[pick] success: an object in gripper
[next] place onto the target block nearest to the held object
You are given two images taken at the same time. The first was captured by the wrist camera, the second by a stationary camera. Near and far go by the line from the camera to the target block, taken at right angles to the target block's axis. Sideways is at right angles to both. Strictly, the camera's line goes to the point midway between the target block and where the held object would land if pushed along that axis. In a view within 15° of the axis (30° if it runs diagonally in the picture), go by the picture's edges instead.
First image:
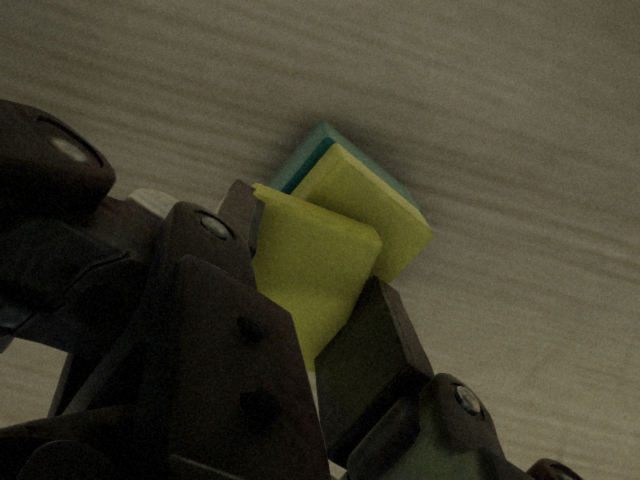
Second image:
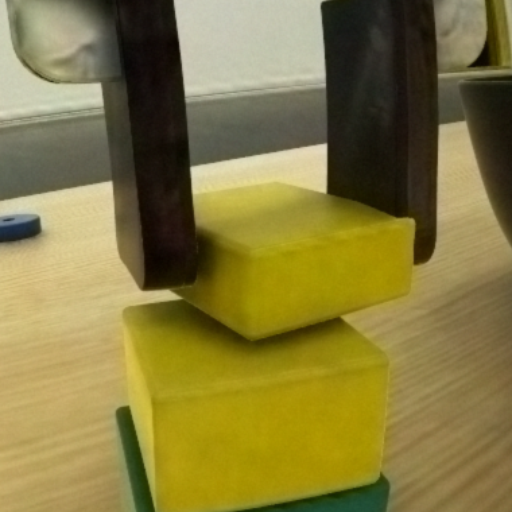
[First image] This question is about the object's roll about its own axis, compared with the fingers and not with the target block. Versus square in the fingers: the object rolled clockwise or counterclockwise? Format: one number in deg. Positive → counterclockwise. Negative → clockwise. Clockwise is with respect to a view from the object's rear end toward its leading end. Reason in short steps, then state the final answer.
Across its leading end, its midline runs from (227, 249) to (347, 291)
Square in the fingers, that would run from (235, 234) to (338, 305)
So it's rolled about 15° counterclockwise
Answer: 15

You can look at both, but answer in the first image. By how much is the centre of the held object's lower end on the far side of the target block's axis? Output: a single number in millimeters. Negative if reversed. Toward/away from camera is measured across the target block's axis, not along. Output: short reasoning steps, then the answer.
The first image: leading end at (288, 270), target block at (342, 252)
The second image: leading end at (267, 284), target block at (240, 326)
Let g be the gap along the axis, d the offset away from the first image's camera, and s the offset to the right in the first image
s ≈ -12.2 mm
In the first image it looks 1.0 mm out along the axis: 0.41 g + 0.91 d + 0.11 s = 1.0
In the second image it looks 5.8 mm out along the axis: 0.94 g + 0.16 d - 0.3 s = 5.8
Solving: g = 2.0 mm, d = 1.7 mm
Answer: 1.7

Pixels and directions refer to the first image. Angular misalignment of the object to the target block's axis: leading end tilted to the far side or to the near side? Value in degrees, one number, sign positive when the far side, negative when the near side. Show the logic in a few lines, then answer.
If it were straight, the object would be seen about 25° from end-on
It's seen about 21° from end-on
Its rear end leans 25 - 21 = 4° to the near side, so its leading end points to the far side
Answer: 4

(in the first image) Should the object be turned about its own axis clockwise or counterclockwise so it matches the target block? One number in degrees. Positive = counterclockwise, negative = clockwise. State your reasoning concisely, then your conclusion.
Across its leading end, its midline runs from (227, 249) to (347, 291)
Matched to the target block, that would run from (236, 232) to (337, 306)
So it's rolled about 17° counterclockwise
Answer: -17

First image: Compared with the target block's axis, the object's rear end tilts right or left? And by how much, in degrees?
right, 1°
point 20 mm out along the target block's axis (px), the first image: (352, 294)
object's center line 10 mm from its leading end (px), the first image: (289, 288)
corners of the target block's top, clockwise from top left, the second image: (119, 305), (297, 279), (395, 353), (151, 395)
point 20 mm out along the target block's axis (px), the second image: (229, 169)
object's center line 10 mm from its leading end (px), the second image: (268, 215)
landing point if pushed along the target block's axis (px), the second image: (268, 297)
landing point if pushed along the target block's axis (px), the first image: (288, 267)

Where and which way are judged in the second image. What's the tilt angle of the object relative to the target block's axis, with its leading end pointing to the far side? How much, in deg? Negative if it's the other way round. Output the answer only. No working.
3

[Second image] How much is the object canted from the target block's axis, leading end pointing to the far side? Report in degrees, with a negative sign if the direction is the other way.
3
